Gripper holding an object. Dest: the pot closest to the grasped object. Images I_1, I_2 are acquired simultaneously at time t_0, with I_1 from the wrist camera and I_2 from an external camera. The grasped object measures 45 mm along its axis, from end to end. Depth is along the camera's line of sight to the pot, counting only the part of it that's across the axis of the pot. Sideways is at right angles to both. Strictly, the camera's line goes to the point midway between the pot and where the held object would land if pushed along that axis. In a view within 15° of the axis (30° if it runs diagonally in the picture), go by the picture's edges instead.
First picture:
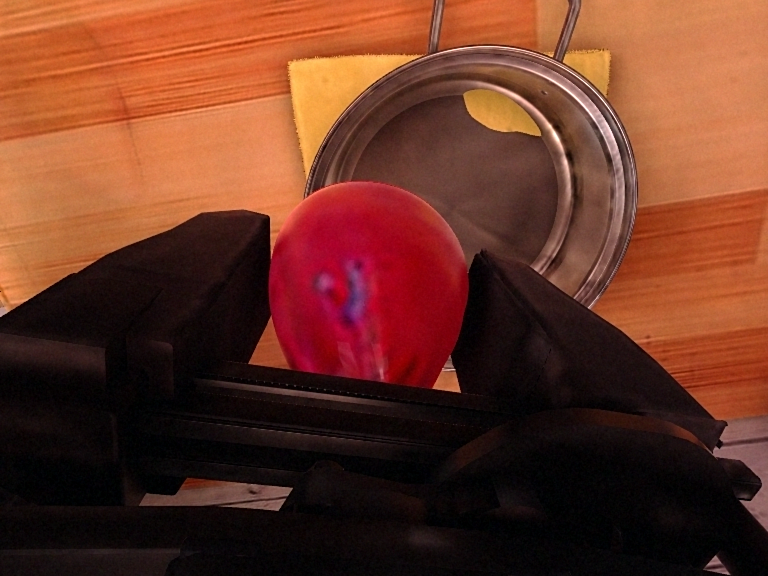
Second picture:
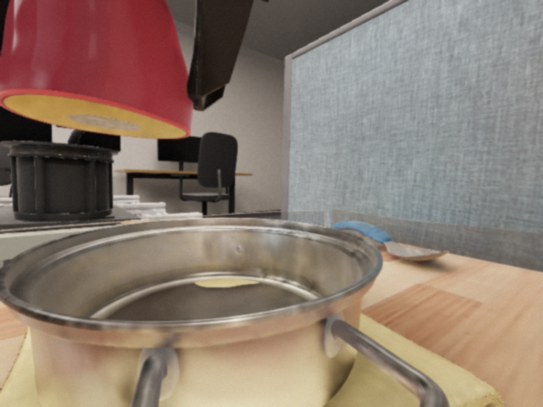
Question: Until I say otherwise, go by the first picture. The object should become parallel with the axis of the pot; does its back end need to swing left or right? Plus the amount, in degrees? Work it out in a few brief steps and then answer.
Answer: Leading end at [365, 273]
30 mm back along its center line: [368, 336]
If it were straight, that would be at [358, 337]
The difference has a component of 9.6 px right
At about 5.86 px/mm, that's 9.6 / 5.86 = 1.6 mm
Its back end leans asin(1.6 / 30) = 3° that way, so its leading end points left
Answer: left, 3°
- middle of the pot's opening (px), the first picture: [468, 231]
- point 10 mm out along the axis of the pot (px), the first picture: [474, 240]
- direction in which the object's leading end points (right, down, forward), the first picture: [-0.06, -0.38, 0.92]
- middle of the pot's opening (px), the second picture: [218, 240]
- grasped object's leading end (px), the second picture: [105, 122]
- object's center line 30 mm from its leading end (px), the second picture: [109, 1]
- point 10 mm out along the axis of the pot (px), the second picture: [218, 210]
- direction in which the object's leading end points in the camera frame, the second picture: [-0.07, 1.00, 0.06]
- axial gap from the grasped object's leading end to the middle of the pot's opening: 33.8 mm
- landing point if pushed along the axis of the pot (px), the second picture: [109, 251]
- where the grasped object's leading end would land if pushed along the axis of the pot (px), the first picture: [369, 233]
